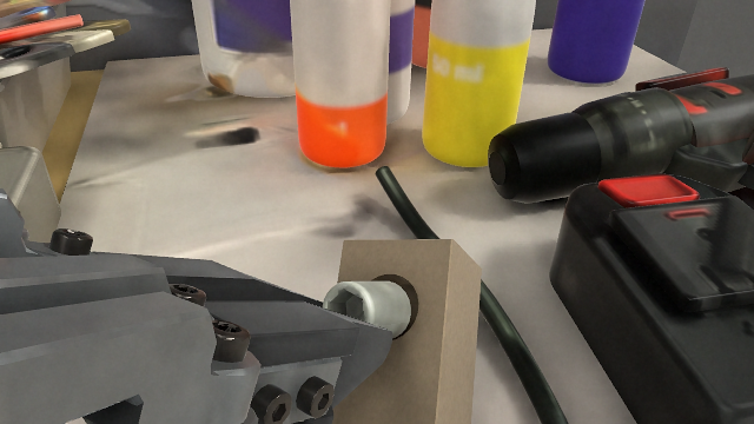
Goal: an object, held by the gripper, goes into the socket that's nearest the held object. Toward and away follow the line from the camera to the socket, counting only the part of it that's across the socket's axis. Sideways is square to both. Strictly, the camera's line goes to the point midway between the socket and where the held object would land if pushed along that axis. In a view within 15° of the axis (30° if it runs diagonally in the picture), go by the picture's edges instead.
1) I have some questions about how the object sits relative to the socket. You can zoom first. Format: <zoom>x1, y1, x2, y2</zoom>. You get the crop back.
<zoom>320, 220, 480, 380</zoom>
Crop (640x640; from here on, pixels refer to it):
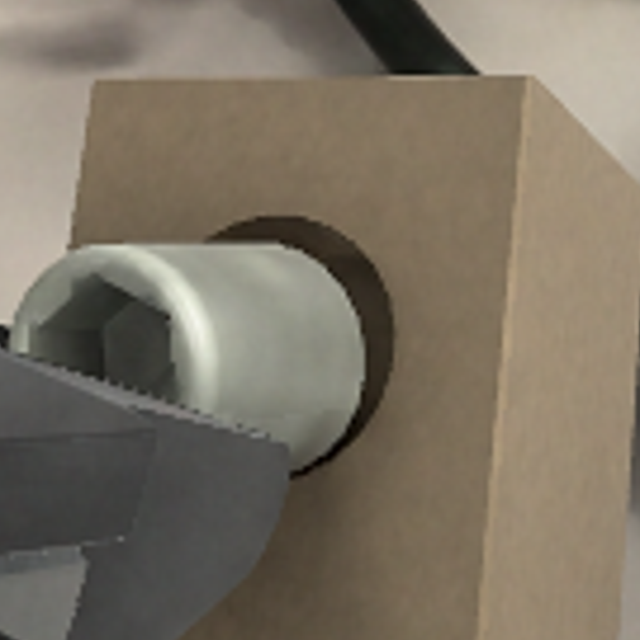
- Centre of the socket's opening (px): (266, 346)
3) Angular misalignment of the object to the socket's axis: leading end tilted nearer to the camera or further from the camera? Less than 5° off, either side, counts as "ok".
ok
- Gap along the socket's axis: 2.3 mm
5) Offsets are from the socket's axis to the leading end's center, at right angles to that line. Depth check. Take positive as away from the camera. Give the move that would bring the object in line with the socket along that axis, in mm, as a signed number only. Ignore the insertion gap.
+1.7
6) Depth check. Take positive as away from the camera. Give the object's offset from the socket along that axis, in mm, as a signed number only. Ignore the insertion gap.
-1.7
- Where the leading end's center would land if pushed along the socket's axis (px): (284, 365)
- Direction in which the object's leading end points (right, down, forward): [0.53, 0.10, 0.84]
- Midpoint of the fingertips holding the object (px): (182, 452)
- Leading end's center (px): (269, 357)
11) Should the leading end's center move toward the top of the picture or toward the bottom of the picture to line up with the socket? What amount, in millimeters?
Up, 0.5 mm
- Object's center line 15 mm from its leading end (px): (127, 369)
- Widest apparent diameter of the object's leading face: 231 px
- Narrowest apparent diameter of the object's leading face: 195 px
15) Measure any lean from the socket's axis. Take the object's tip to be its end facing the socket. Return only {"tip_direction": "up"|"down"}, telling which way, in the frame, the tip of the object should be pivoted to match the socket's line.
{"tip_direction": "down"}
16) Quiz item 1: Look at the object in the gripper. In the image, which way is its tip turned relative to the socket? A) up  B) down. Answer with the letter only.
A
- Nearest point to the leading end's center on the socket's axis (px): (251, 338)
